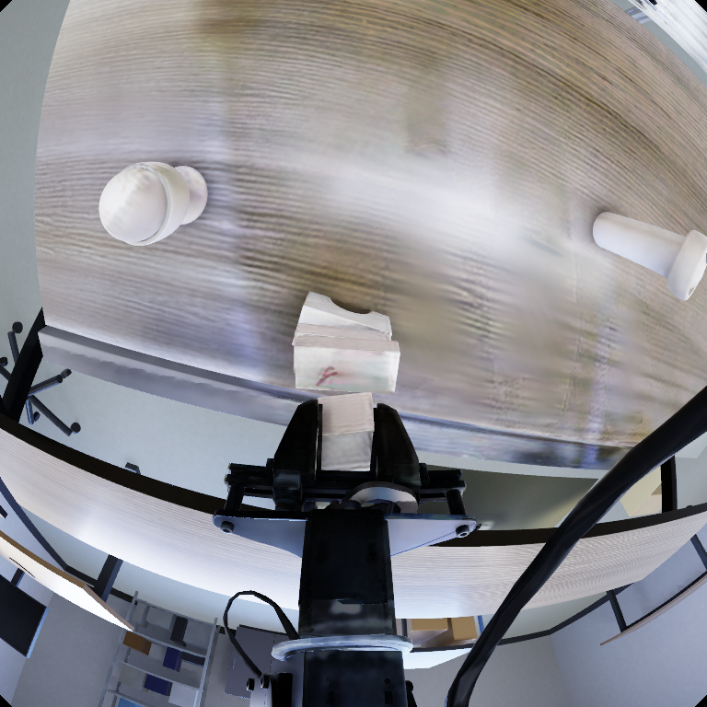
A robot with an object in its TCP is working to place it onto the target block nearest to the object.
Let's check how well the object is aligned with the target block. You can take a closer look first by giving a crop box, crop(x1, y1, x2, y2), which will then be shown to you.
crop(280, 310, 450, 480)
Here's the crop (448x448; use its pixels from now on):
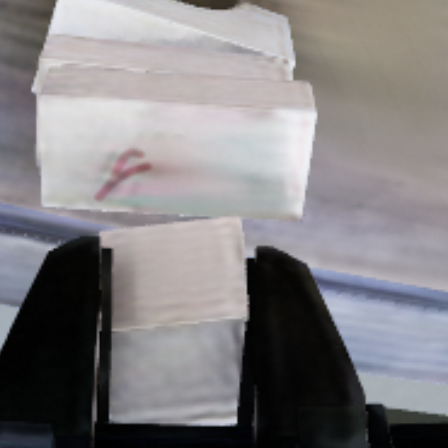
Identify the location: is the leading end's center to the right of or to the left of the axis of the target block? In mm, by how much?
Right, 2.4 mm
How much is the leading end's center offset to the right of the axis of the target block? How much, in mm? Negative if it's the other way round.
2.4
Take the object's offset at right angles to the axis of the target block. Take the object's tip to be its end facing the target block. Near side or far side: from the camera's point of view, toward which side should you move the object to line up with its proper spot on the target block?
Near side
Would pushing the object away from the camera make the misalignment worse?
Yes
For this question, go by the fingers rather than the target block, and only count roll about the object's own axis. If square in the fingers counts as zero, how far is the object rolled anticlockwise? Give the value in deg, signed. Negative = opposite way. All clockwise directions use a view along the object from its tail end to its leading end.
11
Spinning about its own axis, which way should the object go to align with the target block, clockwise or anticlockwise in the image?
It should go clockwise.
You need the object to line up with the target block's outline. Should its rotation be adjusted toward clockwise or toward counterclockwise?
It should be adjusted toward clockwise.
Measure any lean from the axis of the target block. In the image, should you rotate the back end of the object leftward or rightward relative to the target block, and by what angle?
Leftward, 2°
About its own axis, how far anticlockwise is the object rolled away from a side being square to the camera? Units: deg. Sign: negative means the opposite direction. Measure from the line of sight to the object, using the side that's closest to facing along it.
9
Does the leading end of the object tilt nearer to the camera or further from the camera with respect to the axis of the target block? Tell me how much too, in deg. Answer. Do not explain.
Nearer, 1°
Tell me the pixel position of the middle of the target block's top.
[174, 162]
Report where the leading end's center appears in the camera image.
[178, 275]
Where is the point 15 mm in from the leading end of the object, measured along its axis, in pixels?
[178, 326]
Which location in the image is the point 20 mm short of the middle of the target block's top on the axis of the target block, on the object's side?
[170, 216]
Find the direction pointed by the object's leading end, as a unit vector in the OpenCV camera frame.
[-0.01, -0.51, 0.86]
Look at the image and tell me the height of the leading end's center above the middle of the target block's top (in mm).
22.6 mm
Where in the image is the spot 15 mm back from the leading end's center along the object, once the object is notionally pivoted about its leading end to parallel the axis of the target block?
[176, 325]
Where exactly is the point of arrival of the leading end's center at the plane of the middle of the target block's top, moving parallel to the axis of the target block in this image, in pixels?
[181, 211]
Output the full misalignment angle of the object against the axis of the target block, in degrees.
2°
